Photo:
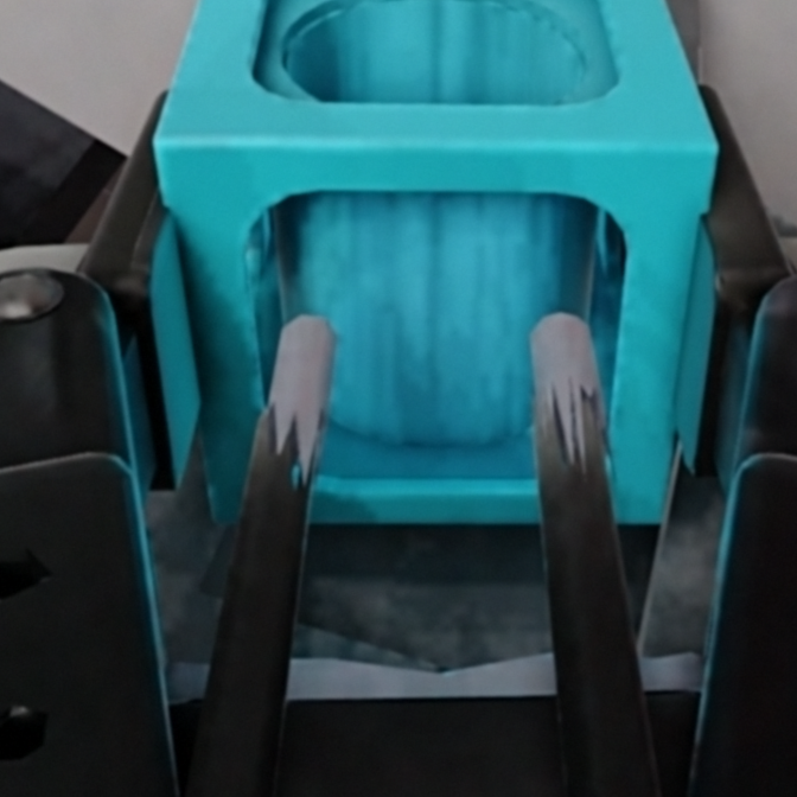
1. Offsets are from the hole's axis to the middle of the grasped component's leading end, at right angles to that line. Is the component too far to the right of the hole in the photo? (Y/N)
N
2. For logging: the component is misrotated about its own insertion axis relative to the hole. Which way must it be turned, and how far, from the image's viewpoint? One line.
clockwise 18 degrees
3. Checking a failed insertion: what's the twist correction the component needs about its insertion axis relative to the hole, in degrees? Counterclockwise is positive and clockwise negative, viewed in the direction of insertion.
-18°
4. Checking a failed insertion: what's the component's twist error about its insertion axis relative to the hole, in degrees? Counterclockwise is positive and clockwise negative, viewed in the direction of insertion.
18°
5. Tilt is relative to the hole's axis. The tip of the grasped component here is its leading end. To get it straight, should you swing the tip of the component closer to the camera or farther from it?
farther
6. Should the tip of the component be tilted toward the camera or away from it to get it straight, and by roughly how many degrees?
Away from the camera, 12°
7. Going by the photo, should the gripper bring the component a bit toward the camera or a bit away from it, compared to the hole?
A bit toward the camera, 7.4 mm.
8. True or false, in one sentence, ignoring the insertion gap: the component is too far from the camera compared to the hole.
True, it is too far from the camera.
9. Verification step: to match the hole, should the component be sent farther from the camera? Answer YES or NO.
NO
